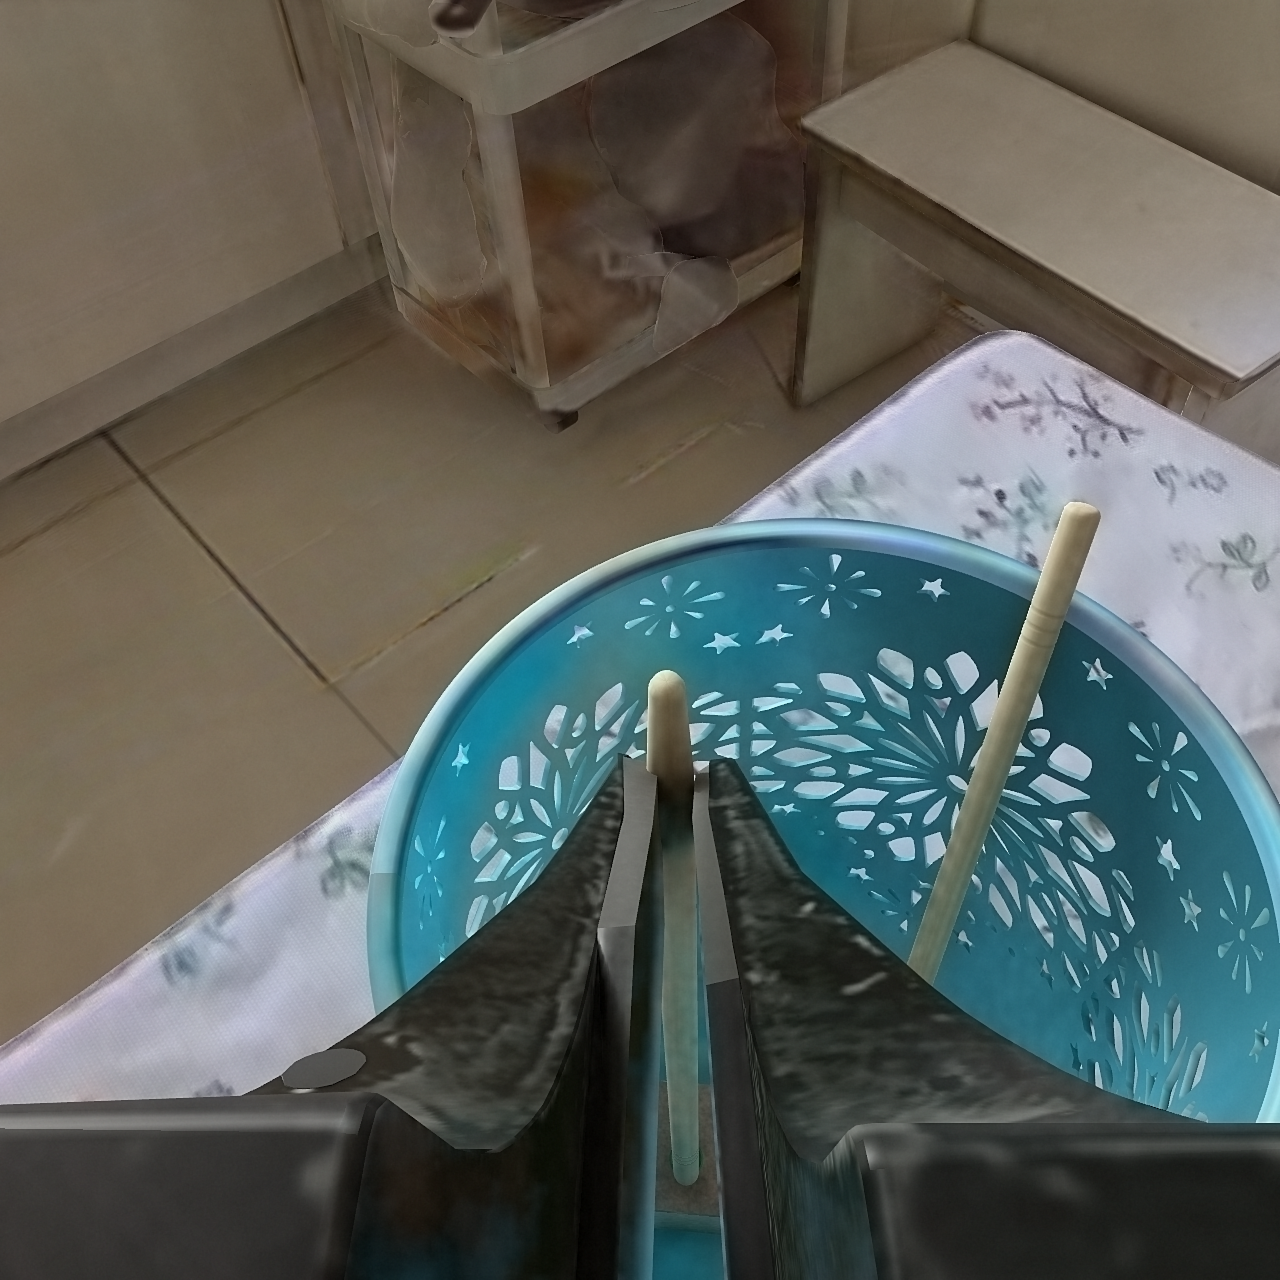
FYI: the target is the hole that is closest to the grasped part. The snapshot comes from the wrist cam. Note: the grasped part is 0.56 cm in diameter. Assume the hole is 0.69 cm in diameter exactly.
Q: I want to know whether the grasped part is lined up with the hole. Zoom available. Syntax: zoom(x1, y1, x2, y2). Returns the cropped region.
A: zoom(620, 1130, 750, 1260)
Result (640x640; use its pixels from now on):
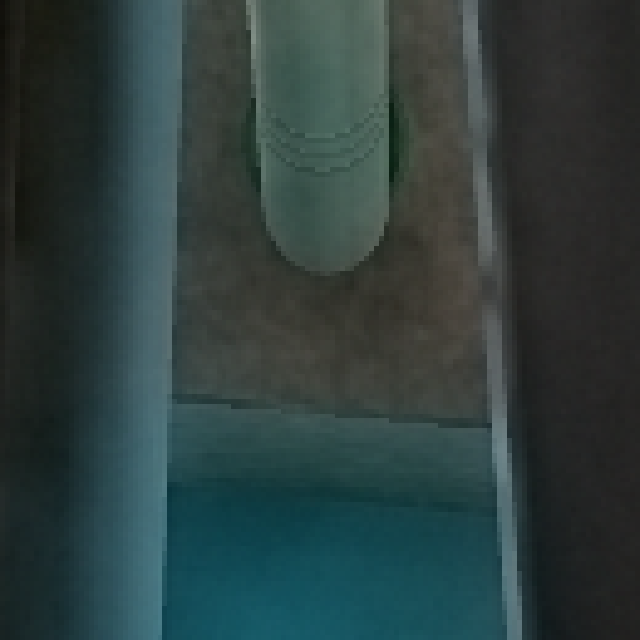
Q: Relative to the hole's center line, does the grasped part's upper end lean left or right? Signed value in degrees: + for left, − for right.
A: -1
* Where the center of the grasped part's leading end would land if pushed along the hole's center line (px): [326, 220]
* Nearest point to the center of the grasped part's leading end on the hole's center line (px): [325, 133]
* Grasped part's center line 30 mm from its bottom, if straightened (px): [306, 27]
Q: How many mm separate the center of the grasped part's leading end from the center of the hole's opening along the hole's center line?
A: Hard to tell when looking along the axis: roughly 0 to 14 mm. A side view would settle it.
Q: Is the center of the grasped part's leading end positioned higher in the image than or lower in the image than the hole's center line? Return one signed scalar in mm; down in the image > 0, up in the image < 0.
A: 3
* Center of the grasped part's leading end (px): [325, 213]
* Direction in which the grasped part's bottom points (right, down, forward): [0.04, 0.60, 0.80]
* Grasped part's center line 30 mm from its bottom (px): [318, 26]
